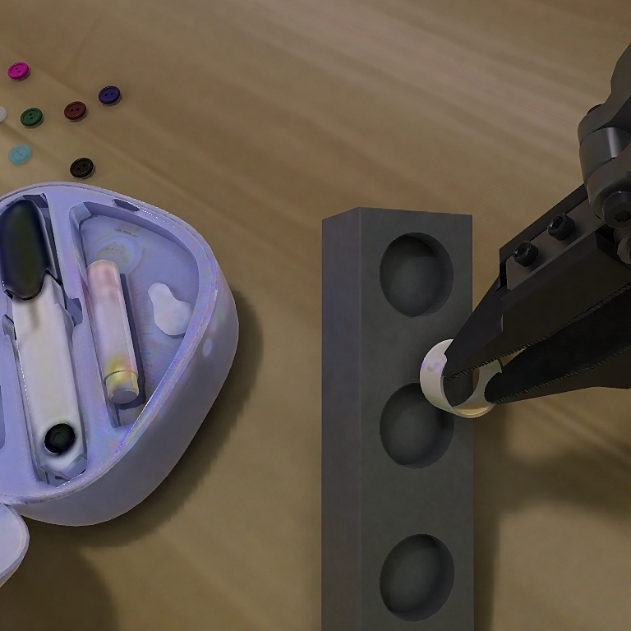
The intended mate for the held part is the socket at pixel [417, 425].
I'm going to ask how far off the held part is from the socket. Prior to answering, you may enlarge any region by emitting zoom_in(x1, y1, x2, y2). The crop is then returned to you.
zoom_in(331, 200, 631, 500)
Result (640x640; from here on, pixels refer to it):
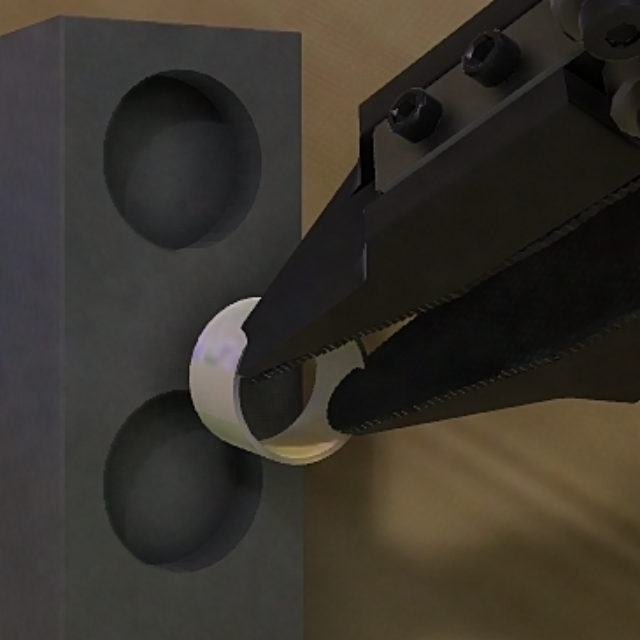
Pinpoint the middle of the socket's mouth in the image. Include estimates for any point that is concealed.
(184,480)
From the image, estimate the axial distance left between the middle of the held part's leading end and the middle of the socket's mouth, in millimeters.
5 mm
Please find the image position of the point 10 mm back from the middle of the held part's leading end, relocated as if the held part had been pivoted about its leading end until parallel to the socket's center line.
(301,376)
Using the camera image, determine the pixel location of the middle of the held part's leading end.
(256,372)
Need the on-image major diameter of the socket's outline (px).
184 px
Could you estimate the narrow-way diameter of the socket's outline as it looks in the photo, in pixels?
158 px
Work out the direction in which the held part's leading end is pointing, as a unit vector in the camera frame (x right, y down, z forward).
[-0.35, -0.08, 0.93]
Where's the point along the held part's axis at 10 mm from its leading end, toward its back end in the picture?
(299,384)
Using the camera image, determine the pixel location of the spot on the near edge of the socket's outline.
(104,469)
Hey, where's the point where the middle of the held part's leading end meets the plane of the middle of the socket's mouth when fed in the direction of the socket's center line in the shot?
(235,370)
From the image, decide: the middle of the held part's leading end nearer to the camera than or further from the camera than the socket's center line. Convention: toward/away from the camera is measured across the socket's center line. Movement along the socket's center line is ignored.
further
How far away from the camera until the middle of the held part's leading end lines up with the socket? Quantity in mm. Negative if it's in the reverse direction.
-5
